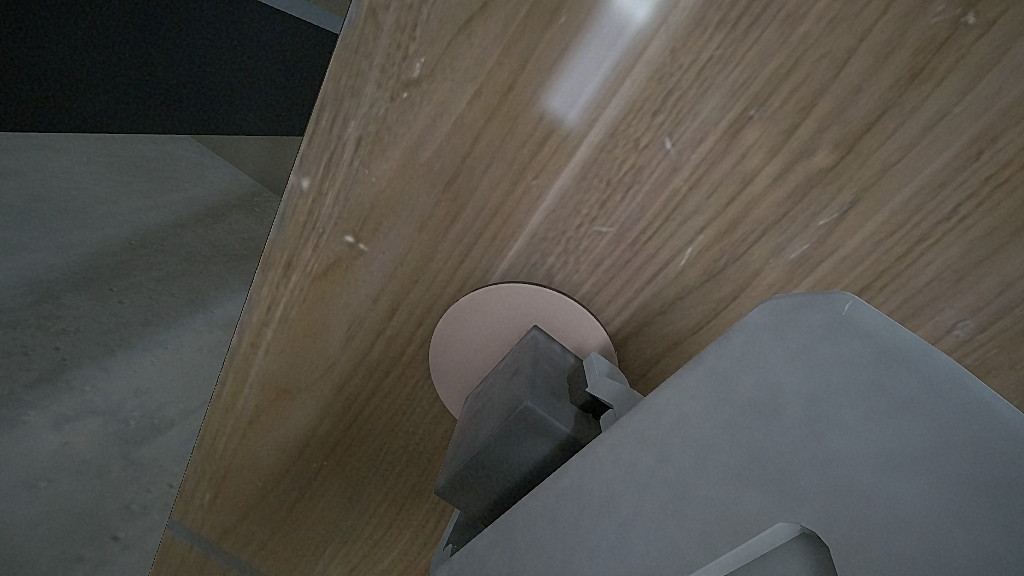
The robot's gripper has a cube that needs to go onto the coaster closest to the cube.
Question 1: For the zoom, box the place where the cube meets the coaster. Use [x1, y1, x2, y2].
[240, 66, 750, 576]
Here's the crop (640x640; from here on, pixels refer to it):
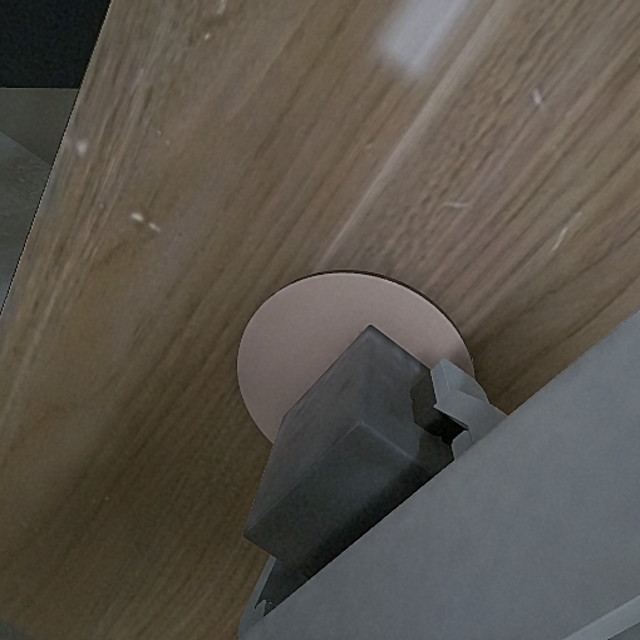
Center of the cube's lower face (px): (382, 414)
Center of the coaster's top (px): (350, 387)
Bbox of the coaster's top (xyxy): [236, 273, 476, 483]
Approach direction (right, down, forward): [0.19, -0.35, 0.92]
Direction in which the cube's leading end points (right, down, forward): [0.10, -0.36, 0.93]
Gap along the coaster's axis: 16 mm
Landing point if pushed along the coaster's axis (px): (387, 390)

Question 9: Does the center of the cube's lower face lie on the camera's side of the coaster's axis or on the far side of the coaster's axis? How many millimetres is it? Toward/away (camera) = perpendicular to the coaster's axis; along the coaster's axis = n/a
Camera's side, 3 mm

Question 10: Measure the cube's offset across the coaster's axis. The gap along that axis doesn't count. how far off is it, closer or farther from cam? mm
closer, 3 mm

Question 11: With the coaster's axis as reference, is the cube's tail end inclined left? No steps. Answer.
No

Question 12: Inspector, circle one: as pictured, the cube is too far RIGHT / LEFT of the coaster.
Right

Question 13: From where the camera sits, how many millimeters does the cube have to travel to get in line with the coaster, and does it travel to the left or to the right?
14 mm, to the left
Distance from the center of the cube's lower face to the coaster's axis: 15 mm
